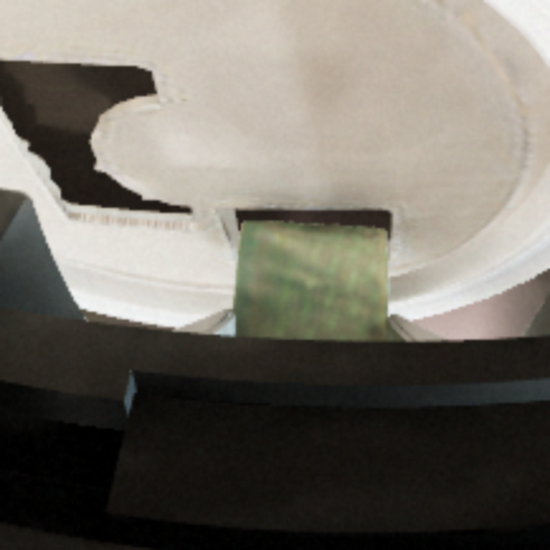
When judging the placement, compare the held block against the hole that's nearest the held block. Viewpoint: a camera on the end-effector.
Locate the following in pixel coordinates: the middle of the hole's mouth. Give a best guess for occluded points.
[309, 243]
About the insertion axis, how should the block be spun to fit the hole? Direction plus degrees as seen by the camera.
CCW 7°
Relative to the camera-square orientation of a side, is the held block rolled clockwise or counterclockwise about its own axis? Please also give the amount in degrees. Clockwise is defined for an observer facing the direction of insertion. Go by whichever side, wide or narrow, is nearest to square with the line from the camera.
2° clockwise
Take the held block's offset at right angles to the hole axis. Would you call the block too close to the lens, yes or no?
Yes
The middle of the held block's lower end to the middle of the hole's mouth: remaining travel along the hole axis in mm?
3.4 mm
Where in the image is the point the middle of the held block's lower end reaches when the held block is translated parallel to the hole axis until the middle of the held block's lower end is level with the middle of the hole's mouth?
[311, 236]
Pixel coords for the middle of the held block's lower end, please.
[311, 250]
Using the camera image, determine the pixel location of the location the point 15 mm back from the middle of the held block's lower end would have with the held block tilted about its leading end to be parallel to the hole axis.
[308, 314]
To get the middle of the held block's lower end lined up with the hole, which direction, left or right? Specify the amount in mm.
0.4 mm left
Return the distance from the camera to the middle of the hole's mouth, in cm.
18.5 cm
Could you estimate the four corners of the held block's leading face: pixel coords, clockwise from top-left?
[240, 216], [388, 225], [372, 278], [243, 271]
